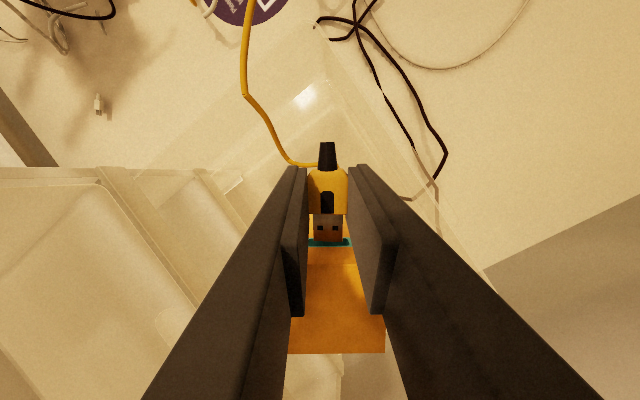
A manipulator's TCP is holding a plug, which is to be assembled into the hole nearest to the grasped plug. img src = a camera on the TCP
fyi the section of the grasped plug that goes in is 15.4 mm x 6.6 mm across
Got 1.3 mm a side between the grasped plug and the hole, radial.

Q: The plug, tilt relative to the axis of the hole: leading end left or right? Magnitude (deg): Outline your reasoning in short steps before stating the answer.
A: Leading end at [328, 238]
30 mm back along its center line: [327, 167]
If it were straight, that would be at [327, 166]
The difference has a component of 0.1 px left
At about 2.6 px/mm, that's 0.1 / 2.6 = 0.0 mm
Its rear end leans asin(0.0 / 30) = 0° that way
Answer: 0°
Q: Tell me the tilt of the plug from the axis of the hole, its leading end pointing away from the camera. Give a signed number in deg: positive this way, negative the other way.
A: 10
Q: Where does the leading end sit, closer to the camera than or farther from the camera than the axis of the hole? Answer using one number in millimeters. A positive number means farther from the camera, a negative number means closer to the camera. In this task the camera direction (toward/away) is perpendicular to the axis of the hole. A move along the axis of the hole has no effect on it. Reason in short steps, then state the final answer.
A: Leading end at [328, 238], hole at [328, 241]
Gap along the axis ≈ 2.6 mm
Pushed straight in, it lands at [328, 244]
Its miss has a component of 2.9 px closer to the camera
Scale that way ≈ 0.86 px/mm
Offset = 2.9 / 0.86 = 3.4 mm
Answer: -3.4
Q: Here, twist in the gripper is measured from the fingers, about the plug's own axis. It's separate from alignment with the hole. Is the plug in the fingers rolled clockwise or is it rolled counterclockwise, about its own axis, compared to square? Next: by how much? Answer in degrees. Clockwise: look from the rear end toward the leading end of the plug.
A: Clockwise, 6°
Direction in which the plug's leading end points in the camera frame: [0.02, 0.95, 0.31]
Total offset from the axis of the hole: 3.4 mm
